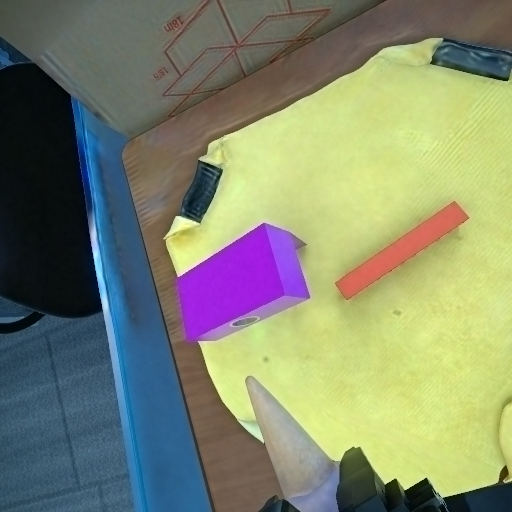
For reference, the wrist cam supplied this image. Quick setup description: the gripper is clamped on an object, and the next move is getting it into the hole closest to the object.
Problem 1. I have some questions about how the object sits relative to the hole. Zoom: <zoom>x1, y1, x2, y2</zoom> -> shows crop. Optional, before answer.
<zoom>120, 270, 340, 490</zoom>
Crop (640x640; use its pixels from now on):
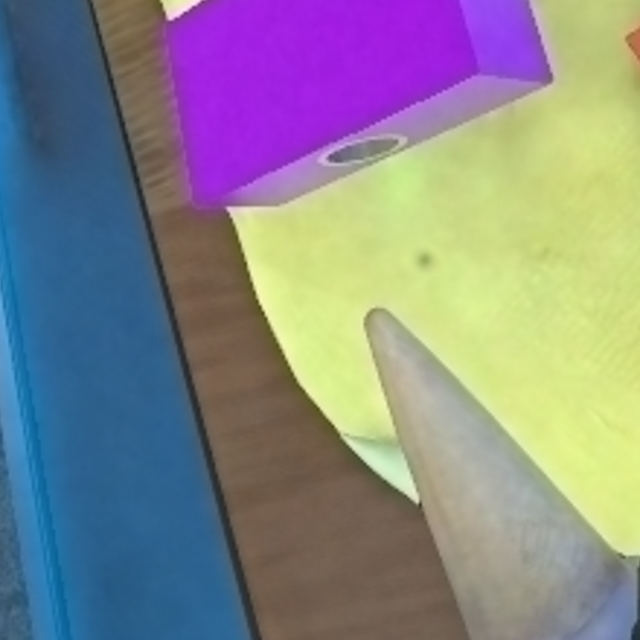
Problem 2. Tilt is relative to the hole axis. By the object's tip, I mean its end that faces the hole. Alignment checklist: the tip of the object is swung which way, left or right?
left
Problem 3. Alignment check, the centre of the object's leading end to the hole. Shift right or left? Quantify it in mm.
right, 5 mm
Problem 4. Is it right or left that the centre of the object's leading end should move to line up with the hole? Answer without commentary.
right
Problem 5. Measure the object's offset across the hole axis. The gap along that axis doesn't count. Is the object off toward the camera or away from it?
toward
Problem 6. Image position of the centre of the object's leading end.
(371, 309)
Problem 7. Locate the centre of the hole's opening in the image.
(362, 150)
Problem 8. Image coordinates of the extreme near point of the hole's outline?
(361, 141)
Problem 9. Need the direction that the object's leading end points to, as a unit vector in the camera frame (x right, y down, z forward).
[-0.52, -0.78, 0.35]
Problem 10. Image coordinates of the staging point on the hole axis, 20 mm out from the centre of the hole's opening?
(386, 251)
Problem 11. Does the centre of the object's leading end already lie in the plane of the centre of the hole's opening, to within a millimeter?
no
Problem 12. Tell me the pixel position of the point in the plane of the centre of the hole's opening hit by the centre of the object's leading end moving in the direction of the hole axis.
(334, 146)
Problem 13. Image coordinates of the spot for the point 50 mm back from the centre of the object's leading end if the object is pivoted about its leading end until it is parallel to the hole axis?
(442, 627)
